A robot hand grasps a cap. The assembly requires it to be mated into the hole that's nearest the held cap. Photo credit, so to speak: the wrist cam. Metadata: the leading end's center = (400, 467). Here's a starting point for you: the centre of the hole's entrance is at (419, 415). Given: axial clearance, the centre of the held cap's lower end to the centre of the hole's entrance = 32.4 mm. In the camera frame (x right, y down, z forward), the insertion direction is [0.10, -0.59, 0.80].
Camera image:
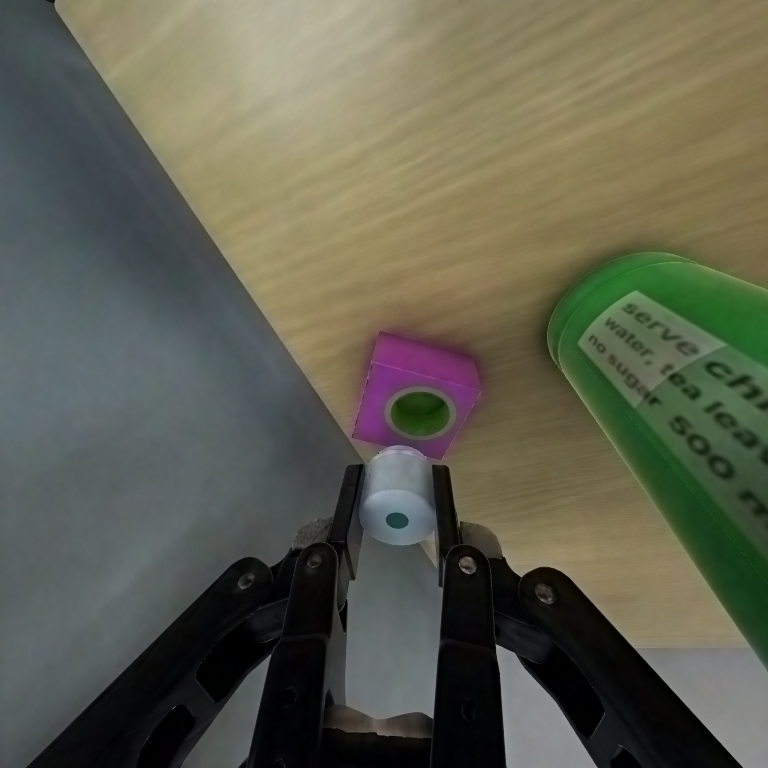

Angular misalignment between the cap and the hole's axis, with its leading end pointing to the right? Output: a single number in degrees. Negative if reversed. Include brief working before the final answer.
Leading end at (400, 467)
20 mm back along its center line: (398, 502)
If it were straight, that would be at (398, 507)
The difference has a component of 0.1 px to the right
At about 2.5 px/mm, that's 0.1 / 2.5 = 0.0 mm
Its rear end leans asin(0.0 / 20) = 0° that way
Answer: 0

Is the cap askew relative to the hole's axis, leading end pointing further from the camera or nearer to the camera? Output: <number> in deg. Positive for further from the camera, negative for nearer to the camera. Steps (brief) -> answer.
If it were straight, the cap would be seen about 52° from end-on
It's seen about 42° from end-on
Its rear end leans 52 - 42 = 10° nearer to the camera, so its leading end points further from the camera
Answer: +10

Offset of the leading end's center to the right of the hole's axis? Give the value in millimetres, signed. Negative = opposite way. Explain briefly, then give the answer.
Leading end at (400, 467), hole at (419, 415)
Gap along the axis ≈ 32.4 mm
Pushed straight in, it lands at (404, 419)
Its miss has a component of 15.7 px to the left
Scale that way ≈ 1.86 px/mm
Offset = 15.7 / 1.86 = 8.4 mm
Answer: -8.4

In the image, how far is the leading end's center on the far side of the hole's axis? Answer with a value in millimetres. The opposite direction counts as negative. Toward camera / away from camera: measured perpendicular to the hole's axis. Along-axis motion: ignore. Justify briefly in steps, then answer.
Leading end at (400, 467), hole at (419, 415)
Gap along the axis ≈ 32.4 mm
Pushed straight in, it lands at (404, 419)
Its miss has a component of 4.8 px further from the camera
Scale that way ≈ 1.38 px/mm
Offset = 4.8 / 1.38 = 3.5 mm
Answer: +3.5

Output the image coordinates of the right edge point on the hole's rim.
(449, 416)

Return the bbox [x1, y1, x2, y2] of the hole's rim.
[390, 391, 449, 435]

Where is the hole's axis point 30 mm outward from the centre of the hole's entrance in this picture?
(419, 459)

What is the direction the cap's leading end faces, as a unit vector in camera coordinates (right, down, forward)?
[0.10, -0.45, 0.89]

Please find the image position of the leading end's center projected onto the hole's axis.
(419, 463)
